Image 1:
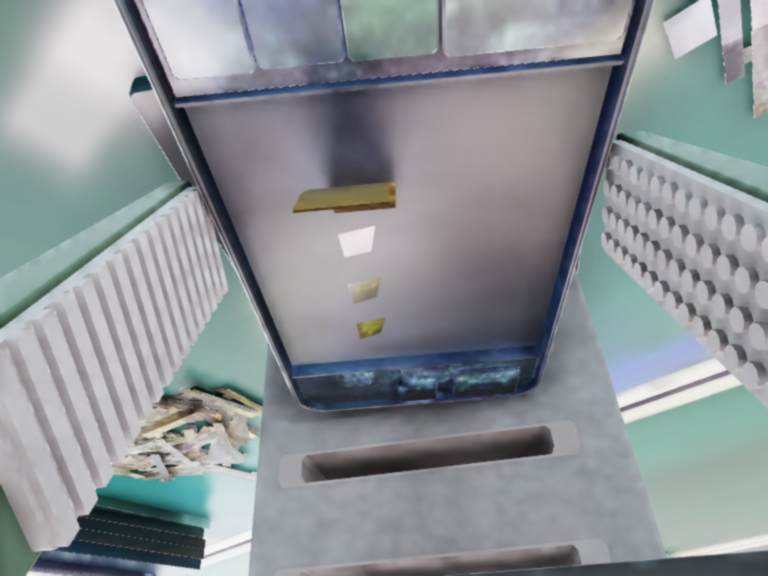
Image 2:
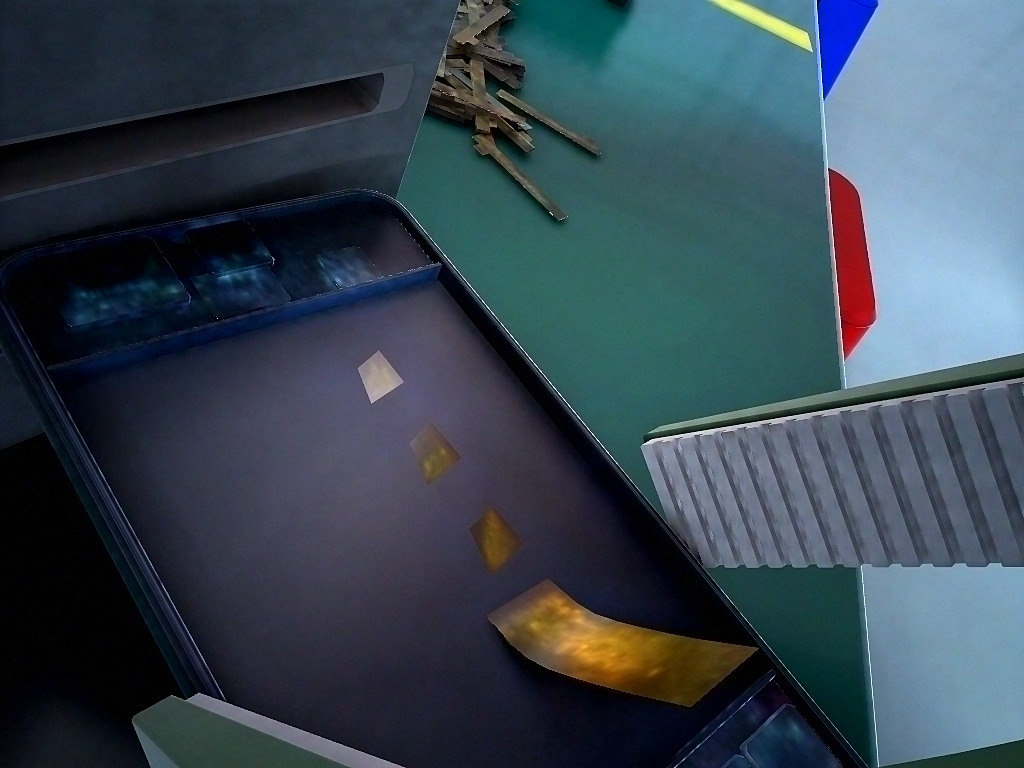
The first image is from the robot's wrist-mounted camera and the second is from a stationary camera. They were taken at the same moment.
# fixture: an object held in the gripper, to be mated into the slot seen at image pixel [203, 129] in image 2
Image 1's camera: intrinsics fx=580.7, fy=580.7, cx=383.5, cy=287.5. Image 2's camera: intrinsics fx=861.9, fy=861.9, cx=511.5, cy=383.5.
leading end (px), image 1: (417, 395)
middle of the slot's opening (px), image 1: (423, 454)
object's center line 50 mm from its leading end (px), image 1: (411, 305)
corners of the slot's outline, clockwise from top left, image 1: (302, 455), (549, 425), (555, 453), (301, 483)
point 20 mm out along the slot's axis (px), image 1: (413, 428)
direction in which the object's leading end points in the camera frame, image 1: [0.08, 0.59, 0.80]
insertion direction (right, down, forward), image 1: [0.20, 0.58, 0.79]
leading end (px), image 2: (205, 226)
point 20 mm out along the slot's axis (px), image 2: (276, 207)
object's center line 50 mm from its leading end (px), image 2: (353, 439)
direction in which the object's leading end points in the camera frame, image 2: [-0.59, -0.73, 0.35]
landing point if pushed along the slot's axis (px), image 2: (193, 212)
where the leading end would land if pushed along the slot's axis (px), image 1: (419, 400)
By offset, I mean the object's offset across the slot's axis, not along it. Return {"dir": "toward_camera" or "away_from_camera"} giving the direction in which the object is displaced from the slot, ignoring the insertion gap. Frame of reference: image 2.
{"dir": "away_from_camera"}
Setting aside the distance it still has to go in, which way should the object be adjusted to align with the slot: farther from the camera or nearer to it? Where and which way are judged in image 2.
Nearer
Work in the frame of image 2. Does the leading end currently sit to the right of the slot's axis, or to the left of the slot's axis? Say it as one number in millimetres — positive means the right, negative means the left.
-11
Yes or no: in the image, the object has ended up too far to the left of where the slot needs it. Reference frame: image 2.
Yes
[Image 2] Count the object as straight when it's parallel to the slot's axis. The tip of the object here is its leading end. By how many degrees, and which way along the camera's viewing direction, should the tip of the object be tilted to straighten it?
4° toward the camera
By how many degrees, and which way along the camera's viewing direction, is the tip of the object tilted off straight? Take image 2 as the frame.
4° away from the camera
